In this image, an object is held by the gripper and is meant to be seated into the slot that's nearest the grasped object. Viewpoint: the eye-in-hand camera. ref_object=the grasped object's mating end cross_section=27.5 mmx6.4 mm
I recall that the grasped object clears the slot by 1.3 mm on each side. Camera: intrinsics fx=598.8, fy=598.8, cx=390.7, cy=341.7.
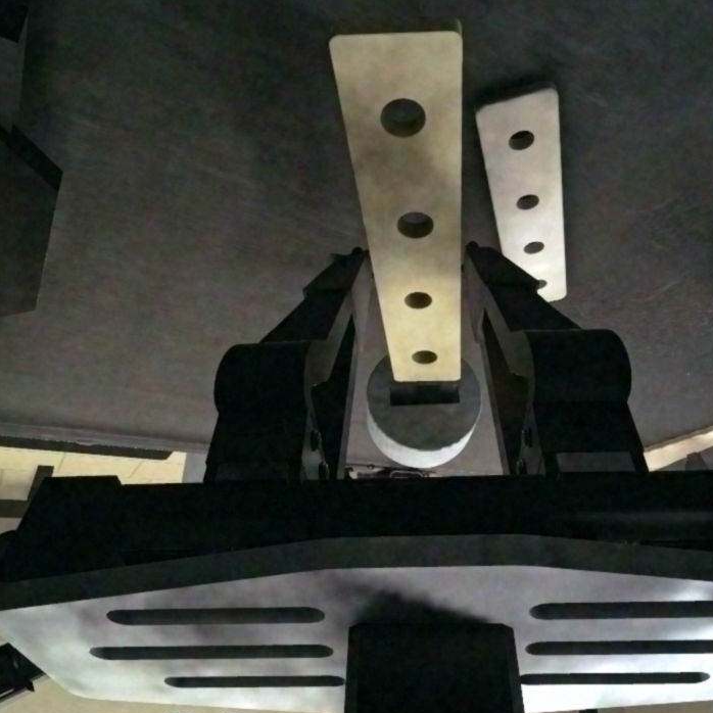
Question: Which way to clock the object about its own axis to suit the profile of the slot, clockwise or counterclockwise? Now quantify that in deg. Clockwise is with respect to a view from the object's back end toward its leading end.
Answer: 4° counterclockwise
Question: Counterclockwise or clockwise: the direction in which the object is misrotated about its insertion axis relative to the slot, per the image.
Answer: clockwise
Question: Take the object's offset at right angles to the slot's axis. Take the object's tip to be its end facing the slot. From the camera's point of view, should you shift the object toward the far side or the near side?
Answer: The near side
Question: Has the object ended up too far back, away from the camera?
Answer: Yes
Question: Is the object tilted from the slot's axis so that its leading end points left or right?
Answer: right
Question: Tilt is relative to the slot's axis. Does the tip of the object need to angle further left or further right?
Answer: Further left
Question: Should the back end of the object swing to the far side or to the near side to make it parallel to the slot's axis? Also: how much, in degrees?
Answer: 4° to the near side
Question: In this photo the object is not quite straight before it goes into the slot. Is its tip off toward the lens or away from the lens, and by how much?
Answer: Toward the lens, 4°
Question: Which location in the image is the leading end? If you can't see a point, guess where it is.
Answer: (427, 374)
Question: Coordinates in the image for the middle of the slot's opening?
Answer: (424, 394)
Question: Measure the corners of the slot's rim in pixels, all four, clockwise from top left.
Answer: (389, 386), (457, 383), (460, 403), (390, 406)
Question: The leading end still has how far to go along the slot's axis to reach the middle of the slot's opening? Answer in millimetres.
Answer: 12.3 mm
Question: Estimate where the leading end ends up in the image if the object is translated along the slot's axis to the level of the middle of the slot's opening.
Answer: (425, 386)
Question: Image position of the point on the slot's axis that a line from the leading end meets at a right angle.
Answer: (427, 383)
